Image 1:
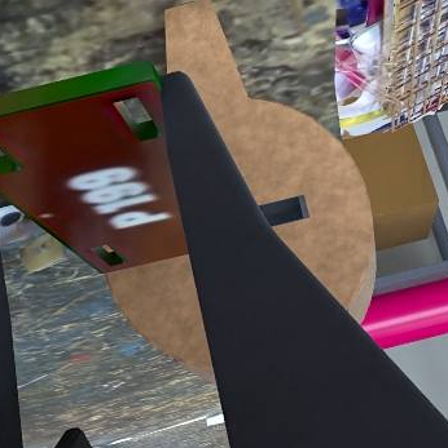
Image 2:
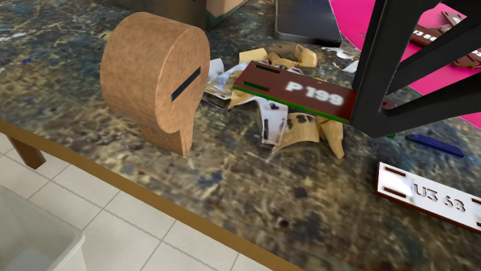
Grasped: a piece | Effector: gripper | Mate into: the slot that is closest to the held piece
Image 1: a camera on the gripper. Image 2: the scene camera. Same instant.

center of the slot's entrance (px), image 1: [233, 224]
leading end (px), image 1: [172, 250]
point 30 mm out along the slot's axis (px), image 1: [209, 183]
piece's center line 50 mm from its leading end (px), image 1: [102, 172]
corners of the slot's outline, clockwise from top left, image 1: [164, 229], [298, 196], [303, 218], [167, 251]
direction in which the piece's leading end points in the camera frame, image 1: [0.17, 0.47, 0.86]
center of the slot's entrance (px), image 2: [187, 83]
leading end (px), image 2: [242, 73]
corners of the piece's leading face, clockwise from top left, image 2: [251, 60], [251, 64], [232, 88], [232, 84]
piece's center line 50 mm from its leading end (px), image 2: [333, 100]
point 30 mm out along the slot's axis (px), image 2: [235, 99]
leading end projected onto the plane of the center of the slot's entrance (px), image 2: [195, 58]
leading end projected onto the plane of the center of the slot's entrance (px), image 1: [200, 283]
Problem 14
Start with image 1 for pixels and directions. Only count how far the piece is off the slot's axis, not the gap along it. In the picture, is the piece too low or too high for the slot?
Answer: It's too low in the picture.
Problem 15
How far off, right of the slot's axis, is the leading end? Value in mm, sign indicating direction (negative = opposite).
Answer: -7
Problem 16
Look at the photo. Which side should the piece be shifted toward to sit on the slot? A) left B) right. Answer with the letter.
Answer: B
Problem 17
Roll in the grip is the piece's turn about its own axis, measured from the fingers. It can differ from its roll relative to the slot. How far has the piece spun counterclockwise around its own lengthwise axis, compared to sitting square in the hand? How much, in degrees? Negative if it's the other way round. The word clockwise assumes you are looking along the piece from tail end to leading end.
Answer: -2
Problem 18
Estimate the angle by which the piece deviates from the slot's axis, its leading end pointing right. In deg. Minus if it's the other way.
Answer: 0
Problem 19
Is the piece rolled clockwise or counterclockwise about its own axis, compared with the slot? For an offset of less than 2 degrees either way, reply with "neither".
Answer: neither
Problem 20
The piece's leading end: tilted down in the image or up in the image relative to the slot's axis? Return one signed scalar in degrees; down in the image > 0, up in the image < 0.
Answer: -1
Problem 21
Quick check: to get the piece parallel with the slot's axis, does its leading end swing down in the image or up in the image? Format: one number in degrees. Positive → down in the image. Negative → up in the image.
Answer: 1
